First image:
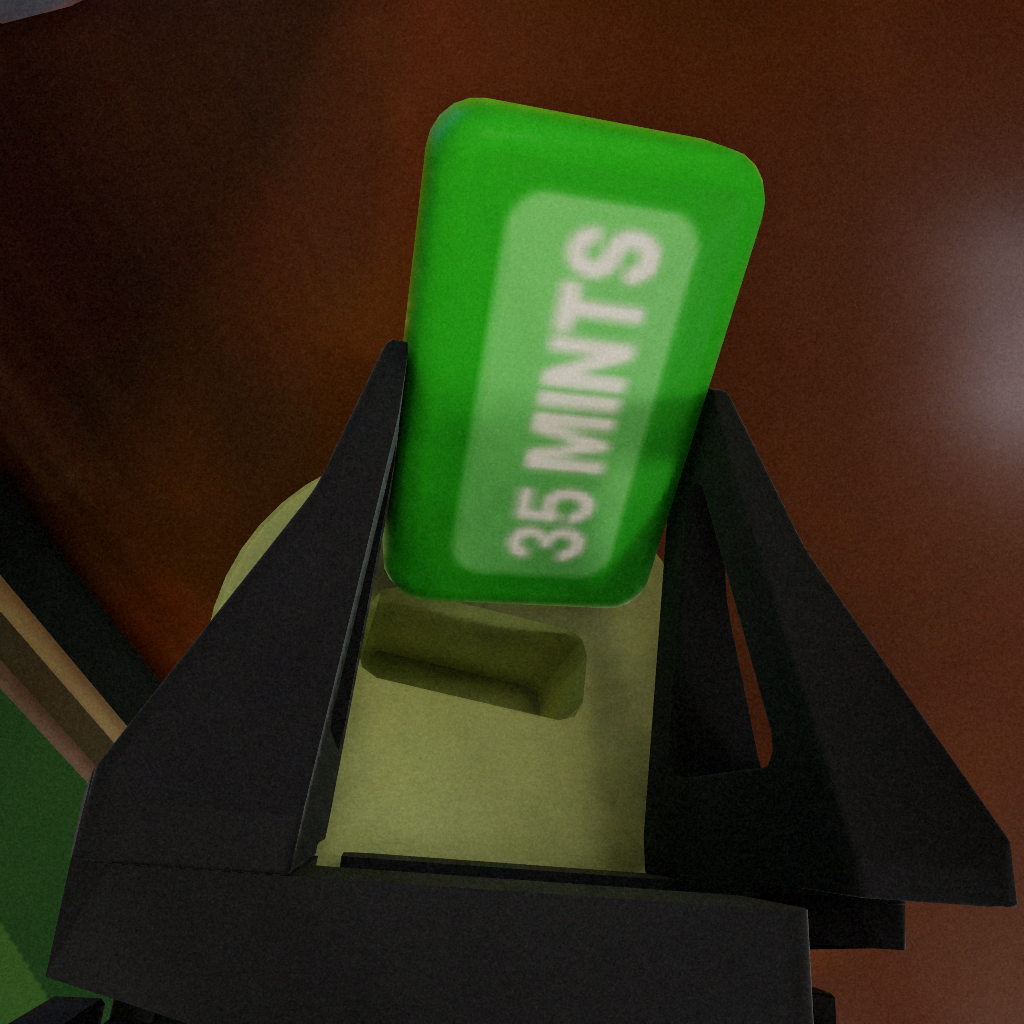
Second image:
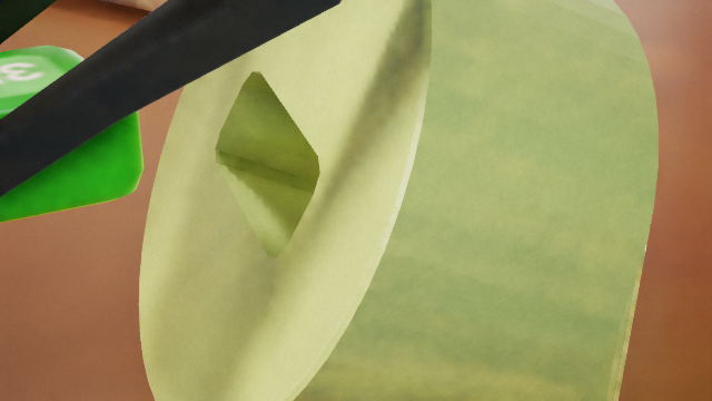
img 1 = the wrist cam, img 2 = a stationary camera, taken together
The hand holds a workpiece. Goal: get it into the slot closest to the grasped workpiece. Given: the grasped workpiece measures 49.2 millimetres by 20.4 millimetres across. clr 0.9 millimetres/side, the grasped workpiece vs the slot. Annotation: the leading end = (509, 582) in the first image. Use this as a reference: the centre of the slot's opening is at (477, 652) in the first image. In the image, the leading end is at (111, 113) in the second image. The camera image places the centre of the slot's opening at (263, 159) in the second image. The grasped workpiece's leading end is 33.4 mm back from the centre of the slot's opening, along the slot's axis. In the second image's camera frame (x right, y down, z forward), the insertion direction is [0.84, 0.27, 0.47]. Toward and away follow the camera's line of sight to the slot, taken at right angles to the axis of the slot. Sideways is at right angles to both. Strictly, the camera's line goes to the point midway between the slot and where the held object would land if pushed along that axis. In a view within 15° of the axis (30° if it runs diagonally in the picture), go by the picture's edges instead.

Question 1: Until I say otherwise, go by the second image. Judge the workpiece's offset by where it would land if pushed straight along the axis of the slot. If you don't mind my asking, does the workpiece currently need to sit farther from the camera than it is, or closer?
farther
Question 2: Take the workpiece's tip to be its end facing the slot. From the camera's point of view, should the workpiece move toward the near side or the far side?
Toward the far side.
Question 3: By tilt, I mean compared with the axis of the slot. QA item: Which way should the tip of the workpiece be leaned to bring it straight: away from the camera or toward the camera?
The tip should be leaned 2° away from the camera.
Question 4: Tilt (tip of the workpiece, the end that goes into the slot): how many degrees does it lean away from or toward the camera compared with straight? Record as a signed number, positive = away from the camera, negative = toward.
-2°
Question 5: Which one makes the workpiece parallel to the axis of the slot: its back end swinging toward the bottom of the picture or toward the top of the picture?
Up
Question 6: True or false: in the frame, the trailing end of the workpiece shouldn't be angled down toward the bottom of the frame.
True
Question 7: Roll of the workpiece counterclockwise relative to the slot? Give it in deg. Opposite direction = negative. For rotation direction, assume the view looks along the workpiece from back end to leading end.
11
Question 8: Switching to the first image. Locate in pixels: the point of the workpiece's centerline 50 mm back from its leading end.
(563, 327)
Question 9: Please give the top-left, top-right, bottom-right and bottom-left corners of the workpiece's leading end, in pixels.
(394, 550), (604, 562), (628, 615), (398, 605)
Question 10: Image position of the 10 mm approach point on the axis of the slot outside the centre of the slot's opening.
(487, 634)
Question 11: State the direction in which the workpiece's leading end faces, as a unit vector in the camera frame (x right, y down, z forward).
[-0.18, 0.86, 0.49]
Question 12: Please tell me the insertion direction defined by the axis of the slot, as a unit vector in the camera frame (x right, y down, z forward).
[-0.26, 0.52, 0.81]
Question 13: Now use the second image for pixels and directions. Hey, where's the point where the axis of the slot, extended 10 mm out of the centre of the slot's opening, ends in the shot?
(219, 145)
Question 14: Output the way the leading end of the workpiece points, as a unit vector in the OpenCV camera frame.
[0.90, -0.19, 0.39]
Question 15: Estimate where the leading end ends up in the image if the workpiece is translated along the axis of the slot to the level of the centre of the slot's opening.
(265, 163)
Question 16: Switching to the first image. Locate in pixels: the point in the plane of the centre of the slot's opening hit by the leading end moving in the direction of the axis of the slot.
(470, 650)
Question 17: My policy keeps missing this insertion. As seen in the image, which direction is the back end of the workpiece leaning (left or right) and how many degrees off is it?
Left, 15 degrees
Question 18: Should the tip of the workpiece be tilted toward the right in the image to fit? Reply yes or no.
no
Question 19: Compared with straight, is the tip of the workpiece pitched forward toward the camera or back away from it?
The tip is pitched forward toward the camera.
